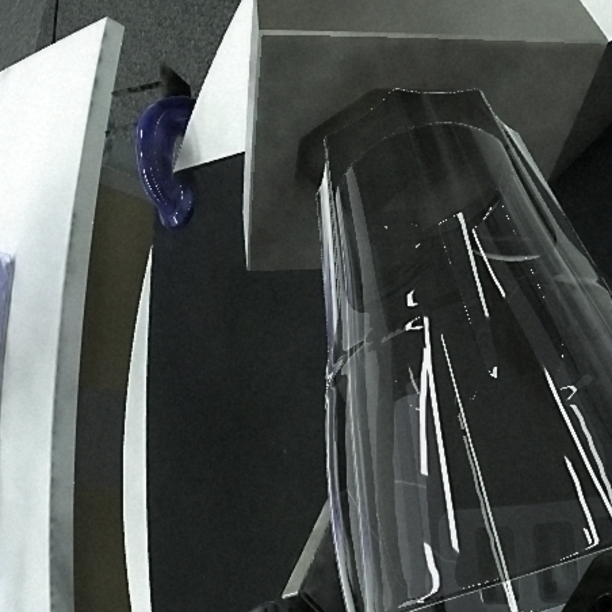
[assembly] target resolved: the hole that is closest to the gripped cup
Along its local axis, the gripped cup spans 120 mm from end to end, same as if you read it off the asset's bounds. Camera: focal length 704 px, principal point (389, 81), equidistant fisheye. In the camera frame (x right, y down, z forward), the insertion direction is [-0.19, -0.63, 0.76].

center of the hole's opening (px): (399, 169)
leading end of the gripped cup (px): (417, 163)
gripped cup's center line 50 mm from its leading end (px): (462, 310)
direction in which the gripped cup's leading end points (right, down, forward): [-0.19, -0.62, 0.76]
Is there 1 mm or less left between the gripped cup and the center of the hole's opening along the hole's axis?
no
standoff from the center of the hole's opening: 6.0 mm
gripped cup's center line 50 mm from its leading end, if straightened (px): (462, 310)
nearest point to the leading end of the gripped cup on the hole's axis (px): (403, 183)
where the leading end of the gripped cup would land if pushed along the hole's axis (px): (412, 148)
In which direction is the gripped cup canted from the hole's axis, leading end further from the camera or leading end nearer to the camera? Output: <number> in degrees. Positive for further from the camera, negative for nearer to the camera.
0
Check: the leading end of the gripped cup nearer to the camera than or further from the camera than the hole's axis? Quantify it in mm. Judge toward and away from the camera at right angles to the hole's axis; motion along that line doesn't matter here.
nearer, 7.0 mm
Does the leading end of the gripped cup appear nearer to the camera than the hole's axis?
yes
